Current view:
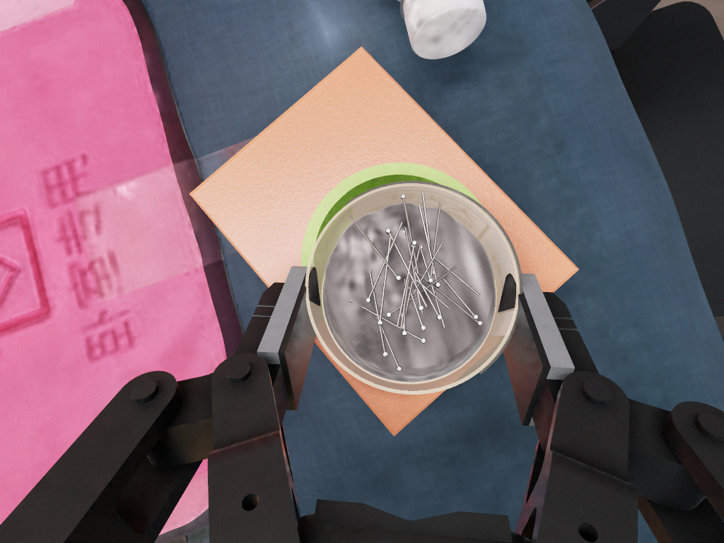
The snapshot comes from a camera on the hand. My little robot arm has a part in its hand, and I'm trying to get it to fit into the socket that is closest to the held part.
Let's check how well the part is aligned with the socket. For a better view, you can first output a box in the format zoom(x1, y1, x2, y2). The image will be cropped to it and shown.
zoom(160, 50, 610, 500)
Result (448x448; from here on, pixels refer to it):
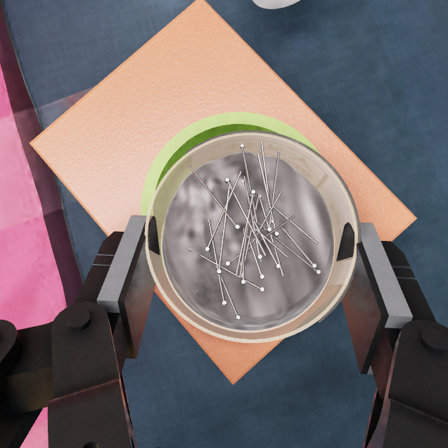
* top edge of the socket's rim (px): (237, 123)
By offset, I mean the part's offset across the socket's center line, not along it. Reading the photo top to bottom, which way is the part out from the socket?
Toward the bottom
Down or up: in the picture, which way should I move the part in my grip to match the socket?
up
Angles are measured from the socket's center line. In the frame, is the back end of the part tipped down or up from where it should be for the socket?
up
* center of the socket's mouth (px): (237, 206)
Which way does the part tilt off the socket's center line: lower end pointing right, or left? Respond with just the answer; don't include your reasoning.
right
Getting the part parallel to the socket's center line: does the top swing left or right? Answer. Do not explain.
right
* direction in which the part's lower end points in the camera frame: [0.08, 0.17, 0.98]
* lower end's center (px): (246, 243)
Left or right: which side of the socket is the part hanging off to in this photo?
right
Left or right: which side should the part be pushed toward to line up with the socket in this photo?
left
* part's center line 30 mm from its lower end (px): (249, 229)
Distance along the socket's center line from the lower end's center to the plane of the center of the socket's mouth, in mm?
Can't tell exactly from nearly end-on: roughly 5 to 20 mm. A side view would help.
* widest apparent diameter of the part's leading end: 175 px
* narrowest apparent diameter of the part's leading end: 172 px
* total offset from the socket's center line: 13.9 mm
